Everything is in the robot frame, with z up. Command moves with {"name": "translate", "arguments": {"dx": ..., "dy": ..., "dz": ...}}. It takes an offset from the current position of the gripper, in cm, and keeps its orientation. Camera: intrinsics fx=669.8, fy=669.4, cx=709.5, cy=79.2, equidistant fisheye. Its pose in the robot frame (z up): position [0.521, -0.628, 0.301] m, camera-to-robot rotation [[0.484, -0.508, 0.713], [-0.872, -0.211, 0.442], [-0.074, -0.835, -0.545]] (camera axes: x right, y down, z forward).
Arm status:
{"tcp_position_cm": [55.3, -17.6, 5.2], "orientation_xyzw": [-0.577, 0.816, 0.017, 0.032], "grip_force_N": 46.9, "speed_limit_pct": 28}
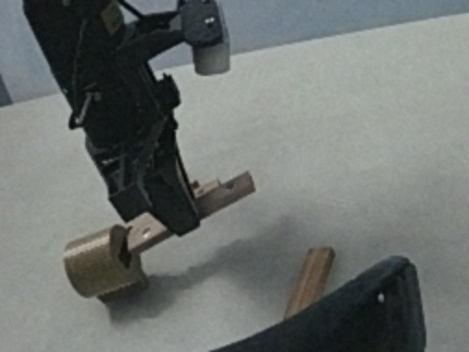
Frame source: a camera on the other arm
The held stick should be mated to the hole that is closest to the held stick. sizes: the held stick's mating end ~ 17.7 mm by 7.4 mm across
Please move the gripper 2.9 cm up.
{"name": "translate", "arguments": {"dx": 0.0, "dy": 0.0, "dz": 2.9}}
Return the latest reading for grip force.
46.9 N
